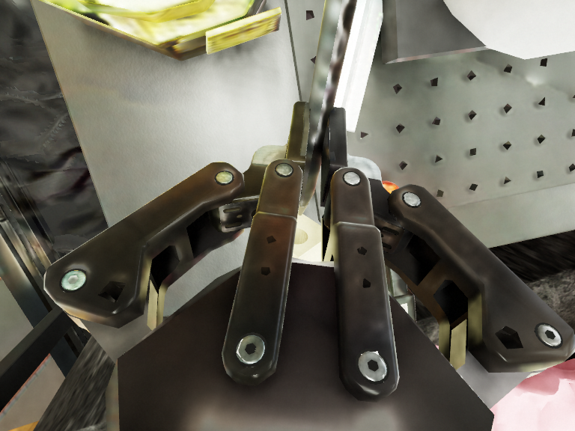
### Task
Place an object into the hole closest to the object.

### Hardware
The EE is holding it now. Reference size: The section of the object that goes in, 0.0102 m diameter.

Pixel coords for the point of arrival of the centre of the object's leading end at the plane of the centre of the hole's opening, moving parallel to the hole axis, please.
[297, 233]
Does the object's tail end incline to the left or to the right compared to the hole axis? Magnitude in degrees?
2° right
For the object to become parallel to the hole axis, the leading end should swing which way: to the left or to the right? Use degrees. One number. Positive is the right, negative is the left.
2
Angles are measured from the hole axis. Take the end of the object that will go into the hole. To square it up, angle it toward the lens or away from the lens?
Toward the lens
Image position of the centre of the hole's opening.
[295, 235]
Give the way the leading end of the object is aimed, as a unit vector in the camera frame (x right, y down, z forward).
[-0.10, 0.64, 0.77]
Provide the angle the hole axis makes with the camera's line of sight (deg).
48
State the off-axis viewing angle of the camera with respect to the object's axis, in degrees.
41
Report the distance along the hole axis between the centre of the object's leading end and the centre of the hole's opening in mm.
14.2 mm
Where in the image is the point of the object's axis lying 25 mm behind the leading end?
[306, 181]
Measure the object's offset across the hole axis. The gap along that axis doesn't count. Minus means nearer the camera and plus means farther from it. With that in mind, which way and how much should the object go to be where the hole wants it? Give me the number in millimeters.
-2.2 mm
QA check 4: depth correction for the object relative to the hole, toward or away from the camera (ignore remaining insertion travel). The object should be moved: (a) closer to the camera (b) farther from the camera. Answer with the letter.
a
